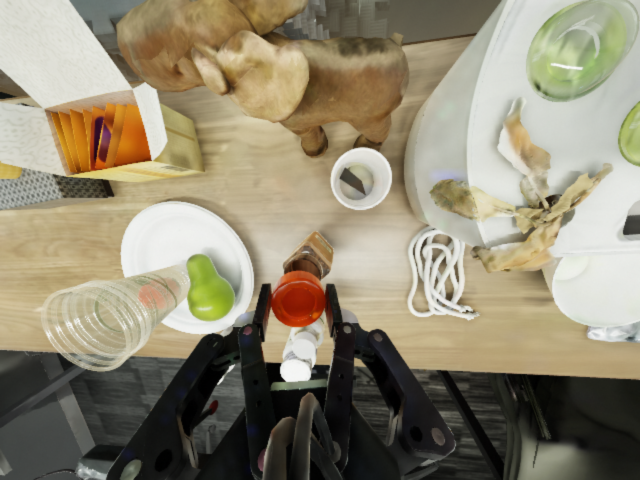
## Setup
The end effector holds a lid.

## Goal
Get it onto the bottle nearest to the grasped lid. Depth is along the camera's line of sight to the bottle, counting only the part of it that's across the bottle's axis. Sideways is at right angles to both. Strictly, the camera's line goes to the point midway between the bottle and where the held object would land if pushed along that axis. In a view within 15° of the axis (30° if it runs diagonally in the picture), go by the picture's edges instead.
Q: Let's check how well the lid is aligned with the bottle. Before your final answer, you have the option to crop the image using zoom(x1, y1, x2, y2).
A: zoom(250, 220, 350, 320)
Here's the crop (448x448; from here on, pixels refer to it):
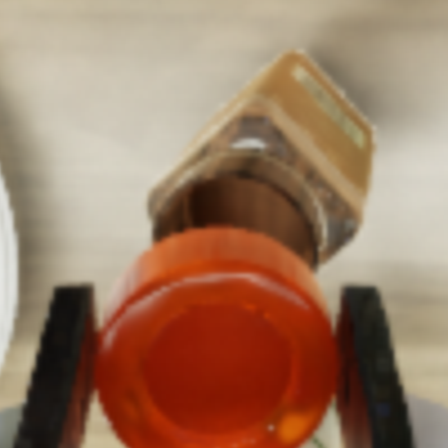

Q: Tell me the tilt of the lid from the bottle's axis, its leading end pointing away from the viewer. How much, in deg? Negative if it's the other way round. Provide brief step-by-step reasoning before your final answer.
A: Leading end at (217, 334)
10 mm back along its center line: (218, 360)
If it were straight, that would be at (205, 361)
The difference has a component of 5.3 px toward the viewer
At about 4.83 px/mm, that's 5.3 / 4.83 = 1.1 mm
Its rear end leans asin(1.1 / 10) = 6° that way, so its leading end points away from the viewer
Answer: 6

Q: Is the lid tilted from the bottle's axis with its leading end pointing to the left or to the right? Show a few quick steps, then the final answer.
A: Leading end at (217, 334)
10 mm back along its center line: (218, 360)
If it were straight, that would be at (205, 361)
The difference has a component of 11.1 px to the right
At about 5.46 px/mm, that's 11.1 / 5.46 = 2.0 mm
Its rear end leans asin(2.0 / 10) = 12° that way, so its leading end points to the left
Answer: Left

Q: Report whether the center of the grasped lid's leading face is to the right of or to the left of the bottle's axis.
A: Right

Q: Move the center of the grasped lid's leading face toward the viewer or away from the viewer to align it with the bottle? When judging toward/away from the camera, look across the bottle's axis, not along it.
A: Toward

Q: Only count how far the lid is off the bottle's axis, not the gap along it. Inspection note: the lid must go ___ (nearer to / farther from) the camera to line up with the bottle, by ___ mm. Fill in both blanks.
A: Nearer to, 6.0 mm
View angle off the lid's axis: 28°
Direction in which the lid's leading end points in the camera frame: [-0.13, -0.21, 0.97]
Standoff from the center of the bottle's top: 23.5 mm
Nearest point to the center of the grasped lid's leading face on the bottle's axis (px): (210, 301)
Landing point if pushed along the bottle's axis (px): (240, 280)
